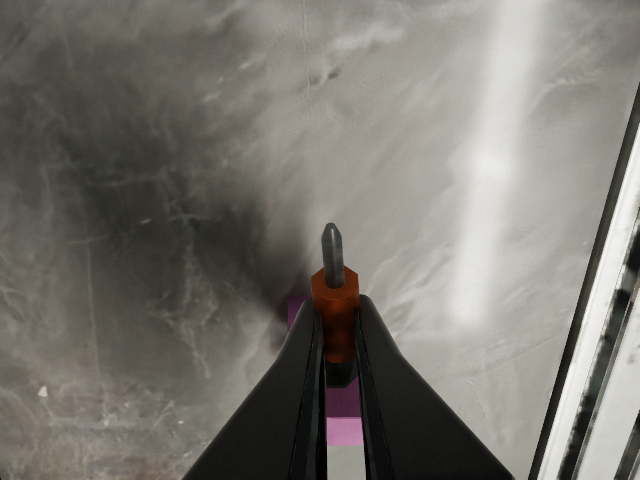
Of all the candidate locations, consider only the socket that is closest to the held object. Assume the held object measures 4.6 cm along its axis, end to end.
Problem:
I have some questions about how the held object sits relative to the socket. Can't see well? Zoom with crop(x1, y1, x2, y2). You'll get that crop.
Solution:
crop(220, 270, 420, 470)
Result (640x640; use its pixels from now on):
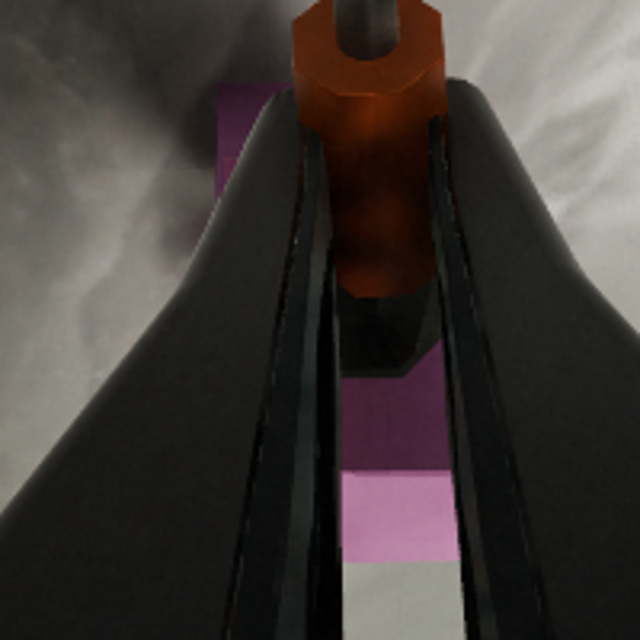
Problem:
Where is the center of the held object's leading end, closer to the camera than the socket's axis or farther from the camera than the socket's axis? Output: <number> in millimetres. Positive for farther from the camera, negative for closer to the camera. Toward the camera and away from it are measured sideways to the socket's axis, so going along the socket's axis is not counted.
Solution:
-2.4
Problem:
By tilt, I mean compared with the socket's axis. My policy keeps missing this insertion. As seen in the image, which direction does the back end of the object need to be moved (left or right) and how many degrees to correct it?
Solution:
Right, 9.1 degrees
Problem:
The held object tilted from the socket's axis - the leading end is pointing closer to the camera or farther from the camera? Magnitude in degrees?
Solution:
13.3° closer
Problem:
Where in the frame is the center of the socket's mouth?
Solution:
(365, 299)
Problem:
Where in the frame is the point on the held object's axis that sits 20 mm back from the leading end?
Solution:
(371, 91)
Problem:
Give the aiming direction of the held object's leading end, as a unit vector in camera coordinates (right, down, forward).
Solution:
[0.07, 0.72, 0.69]
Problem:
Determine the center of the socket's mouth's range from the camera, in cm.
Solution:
20.5 cm
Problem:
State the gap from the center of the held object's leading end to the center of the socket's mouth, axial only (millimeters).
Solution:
20.2
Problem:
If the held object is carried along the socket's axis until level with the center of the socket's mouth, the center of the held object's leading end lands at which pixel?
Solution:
(367, 323)
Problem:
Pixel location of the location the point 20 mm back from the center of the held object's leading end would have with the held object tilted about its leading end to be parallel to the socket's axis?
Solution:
(401, 145)
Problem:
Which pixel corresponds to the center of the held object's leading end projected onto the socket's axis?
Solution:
(380, 216)
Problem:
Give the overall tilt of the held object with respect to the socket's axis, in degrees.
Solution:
16.1
